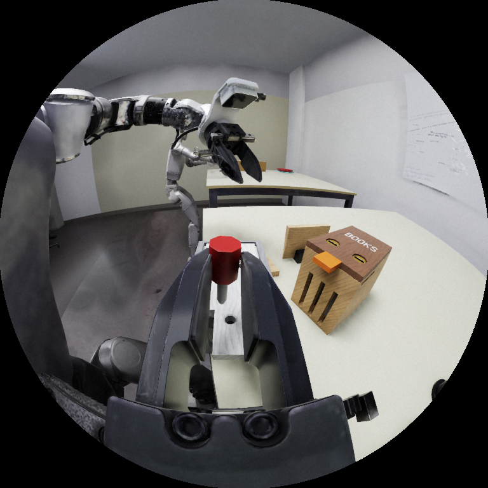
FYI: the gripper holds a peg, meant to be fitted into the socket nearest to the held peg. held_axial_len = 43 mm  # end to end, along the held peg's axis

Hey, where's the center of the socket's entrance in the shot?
x=230, y=319

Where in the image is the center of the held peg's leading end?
x=221, y=302

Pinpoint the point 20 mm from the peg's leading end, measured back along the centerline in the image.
x=222, y=279

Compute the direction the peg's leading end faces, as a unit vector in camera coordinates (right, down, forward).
[-0.12, 0.86, 0.49]

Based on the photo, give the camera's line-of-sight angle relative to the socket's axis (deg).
35

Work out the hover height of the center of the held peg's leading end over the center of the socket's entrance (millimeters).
15.0

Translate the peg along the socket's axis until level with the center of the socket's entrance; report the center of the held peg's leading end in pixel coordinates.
x=222, y=316

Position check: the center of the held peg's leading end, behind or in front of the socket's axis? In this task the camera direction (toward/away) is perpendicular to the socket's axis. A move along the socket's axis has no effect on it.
Behind

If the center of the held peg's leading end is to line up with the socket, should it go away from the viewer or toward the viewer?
Toward

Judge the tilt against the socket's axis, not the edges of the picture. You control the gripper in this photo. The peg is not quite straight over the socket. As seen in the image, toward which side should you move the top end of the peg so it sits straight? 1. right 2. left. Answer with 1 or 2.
2

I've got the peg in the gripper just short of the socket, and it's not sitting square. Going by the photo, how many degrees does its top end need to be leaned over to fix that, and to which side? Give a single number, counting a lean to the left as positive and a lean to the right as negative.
5°
